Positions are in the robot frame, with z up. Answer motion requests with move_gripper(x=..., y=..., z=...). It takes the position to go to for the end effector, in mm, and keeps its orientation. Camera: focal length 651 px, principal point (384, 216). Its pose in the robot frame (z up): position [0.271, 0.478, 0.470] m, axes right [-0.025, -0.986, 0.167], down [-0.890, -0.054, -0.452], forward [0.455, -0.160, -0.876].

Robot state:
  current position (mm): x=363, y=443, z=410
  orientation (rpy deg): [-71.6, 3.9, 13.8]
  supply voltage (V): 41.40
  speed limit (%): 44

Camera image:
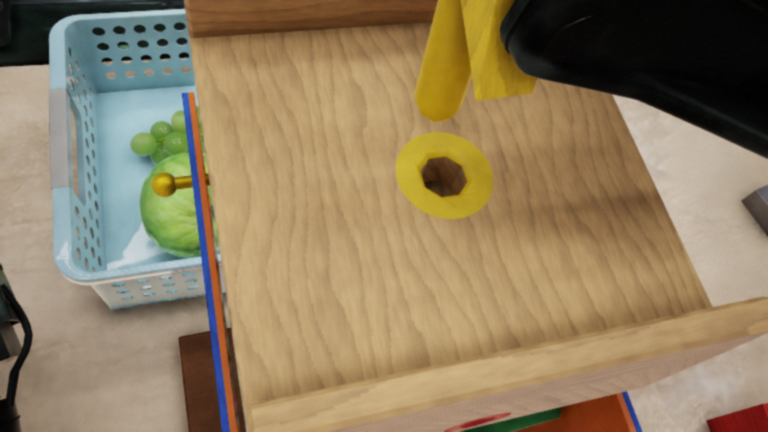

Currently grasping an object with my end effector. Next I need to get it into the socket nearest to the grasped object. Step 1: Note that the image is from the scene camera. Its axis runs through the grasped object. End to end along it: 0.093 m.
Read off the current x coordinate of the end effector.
363 mm
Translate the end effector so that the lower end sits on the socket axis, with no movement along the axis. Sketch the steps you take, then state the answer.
Now at x=363, y=443, z=410
Move by x=-8, y=-6, z=0
x: 363 - 8 = 355
y: 443 - 6 = 437
z: 410 + 0 = 410
=> move_gripper(x=355, y=437, z=410)
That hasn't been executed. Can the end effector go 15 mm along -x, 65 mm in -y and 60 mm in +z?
move_gripper(x=348, y=378, z=470)
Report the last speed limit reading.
44%
